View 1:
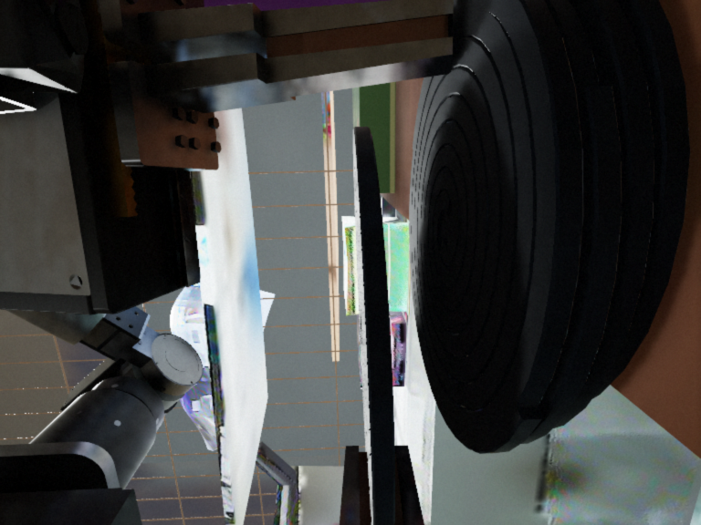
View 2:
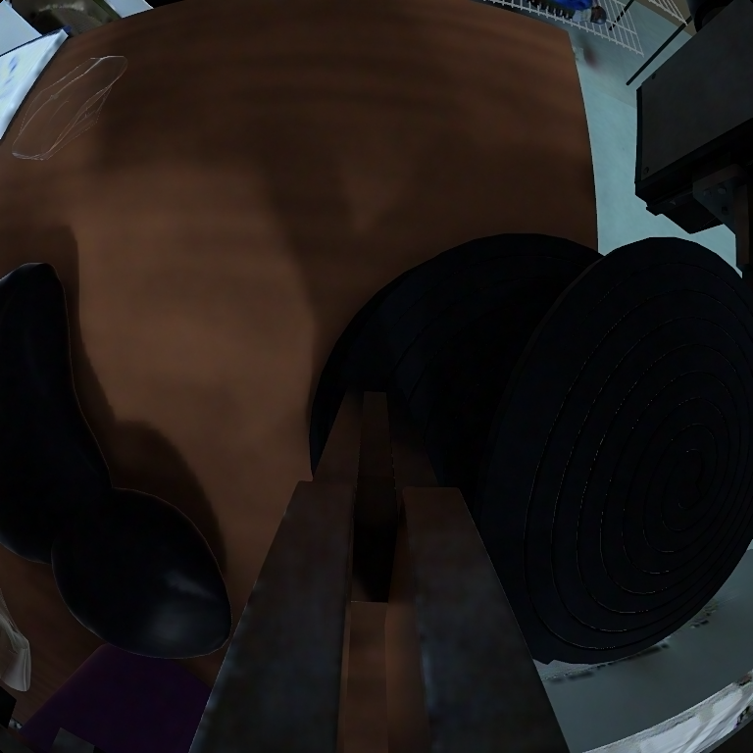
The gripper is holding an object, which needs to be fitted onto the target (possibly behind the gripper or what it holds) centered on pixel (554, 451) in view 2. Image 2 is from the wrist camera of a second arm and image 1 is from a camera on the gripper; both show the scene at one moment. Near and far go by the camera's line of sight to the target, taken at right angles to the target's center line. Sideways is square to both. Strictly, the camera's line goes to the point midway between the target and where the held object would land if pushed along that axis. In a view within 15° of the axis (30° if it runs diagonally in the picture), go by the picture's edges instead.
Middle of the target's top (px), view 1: [442, 227]
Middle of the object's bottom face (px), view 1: [373, 325]
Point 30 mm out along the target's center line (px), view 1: [340, 230]
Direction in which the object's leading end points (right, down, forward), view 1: [1.00, -0.04, -0.01]
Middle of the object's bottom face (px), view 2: [681, 476]
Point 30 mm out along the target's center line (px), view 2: [622, 483]
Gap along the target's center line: 20.5 mm
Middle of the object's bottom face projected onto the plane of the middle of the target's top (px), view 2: [635, 459]
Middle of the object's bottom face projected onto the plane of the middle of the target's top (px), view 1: [438, 323]
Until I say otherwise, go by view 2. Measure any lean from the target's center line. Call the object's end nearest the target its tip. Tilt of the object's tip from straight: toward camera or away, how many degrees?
Toward, 2°
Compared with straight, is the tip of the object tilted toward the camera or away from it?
The tip is tilted 2° toward the camera.
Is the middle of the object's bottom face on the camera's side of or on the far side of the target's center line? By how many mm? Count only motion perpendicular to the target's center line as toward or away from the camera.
30.3 mm to the far side
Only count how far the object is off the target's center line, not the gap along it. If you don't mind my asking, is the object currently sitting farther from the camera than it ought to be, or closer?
farther
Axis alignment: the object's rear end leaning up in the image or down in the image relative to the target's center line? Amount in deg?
1 degree down
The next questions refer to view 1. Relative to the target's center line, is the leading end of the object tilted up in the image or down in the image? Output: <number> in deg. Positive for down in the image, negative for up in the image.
-1
